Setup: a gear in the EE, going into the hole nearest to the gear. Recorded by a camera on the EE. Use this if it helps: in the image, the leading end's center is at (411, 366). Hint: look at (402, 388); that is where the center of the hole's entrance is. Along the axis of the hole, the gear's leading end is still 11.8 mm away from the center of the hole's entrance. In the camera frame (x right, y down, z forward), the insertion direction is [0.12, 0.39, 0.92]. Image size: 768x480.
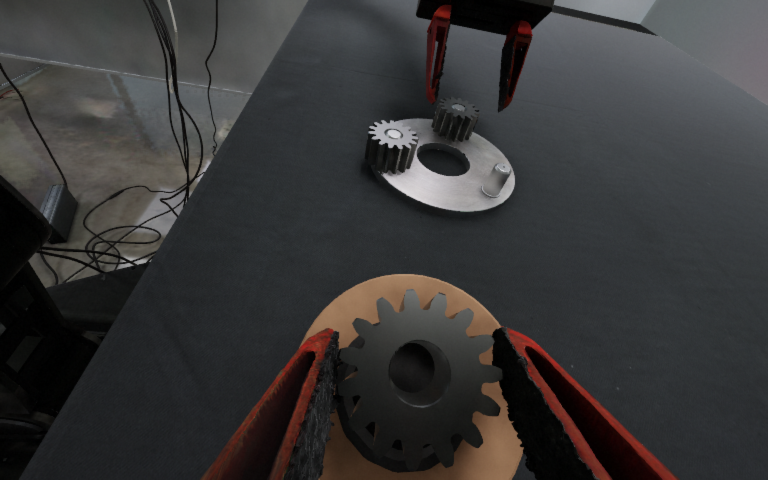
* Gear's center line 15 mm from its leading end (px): (415, 370)
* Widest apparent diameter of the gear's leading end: 140 px
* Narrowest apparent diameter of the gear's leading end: 128 px

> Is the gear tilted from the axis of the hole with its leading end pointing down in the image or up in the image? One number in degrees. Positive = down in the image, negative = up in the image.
-4

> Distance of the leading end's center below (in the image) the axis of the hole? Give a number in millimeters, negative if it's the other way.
-6.8

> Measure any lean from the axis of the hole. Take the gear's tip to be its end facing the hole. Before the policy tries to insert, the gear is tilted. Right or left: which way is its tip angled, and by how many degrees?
Left, 7 degrees

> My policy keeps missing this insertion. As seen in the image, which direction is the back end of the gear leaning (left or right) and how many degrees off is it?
Right, 7 degrees
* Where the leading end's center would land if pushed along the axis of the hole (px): (412, 367)
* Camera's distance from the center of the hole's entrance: 12.4 cm
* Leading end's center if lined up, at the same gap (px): (400, 389)
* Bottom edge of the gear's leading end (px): (413, 441)
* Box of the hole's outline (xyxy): [343, 325, 464, 460]
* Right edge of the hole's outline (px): (465, 388)
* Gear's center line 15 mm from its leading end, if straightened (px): (409, 366)
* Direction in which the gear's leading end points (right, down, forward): [0.00, 0.32, 0.95]
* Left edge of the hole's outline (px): (343, 387)
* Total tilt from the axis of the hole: 8°
